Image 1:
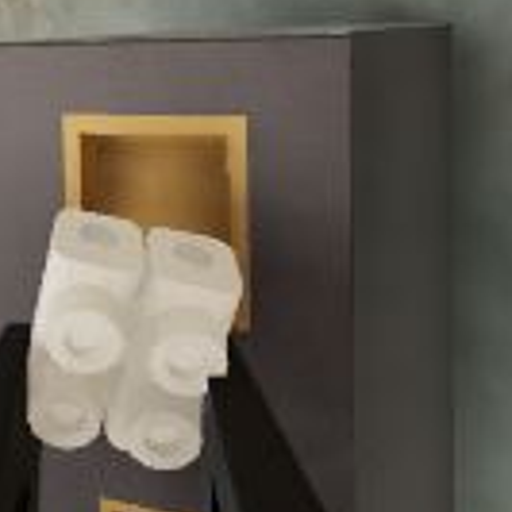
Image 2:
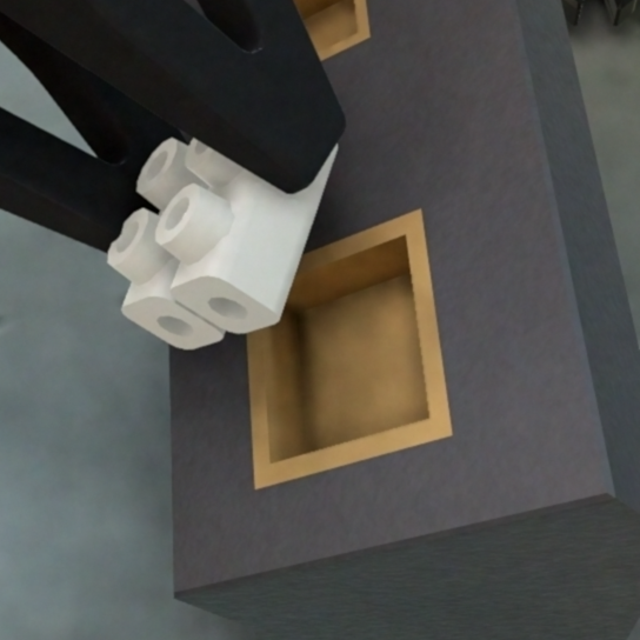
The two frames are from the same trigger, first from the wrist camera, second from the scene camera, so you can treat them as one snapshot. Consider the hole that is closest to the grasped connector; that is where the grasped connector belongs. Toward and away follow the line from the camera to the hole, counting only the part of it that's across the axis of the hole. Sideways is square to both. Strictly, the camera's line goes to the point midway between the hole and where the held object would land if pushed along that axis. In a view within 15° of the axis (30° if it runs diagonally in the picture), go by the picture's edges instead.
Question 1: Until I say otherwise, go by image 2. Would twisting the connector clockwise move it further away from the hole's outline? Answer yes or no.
Yes
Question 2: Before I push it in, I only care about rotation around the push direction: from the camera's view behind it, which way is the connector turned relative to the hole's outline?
Clockwise
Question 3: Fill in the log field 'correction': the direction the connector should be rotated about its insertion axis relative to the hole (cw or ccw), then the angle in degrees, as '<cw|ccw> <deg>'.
ccw 15.8
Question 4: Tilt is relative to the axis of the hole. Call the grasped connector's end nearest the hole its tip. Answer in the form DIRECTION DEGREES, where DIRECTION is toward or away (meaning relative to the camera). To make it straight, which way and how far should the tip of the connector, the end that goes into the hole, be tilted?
away 20.9
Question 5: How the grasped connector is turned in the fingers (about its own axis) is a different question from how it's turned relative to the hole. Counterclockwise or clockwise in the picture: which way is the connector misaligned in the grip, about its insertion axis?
clockwise
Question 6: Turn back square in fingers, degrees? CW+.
-14.9°
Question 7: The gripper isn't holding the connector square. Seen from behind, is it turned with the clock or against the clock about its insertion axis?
It's turned with the clock.
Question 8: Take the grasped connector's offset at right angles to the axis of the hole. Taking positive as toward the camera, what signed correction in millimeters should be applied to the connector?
+4.3 mm
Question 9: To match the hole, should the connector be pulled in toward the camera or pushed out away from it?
Pulled in
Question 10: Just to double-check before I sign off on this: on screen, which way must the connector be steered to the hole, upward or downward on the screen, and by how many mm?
Downward, 4.8 mm
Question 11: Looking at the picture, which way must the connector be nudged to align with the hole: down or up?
Down
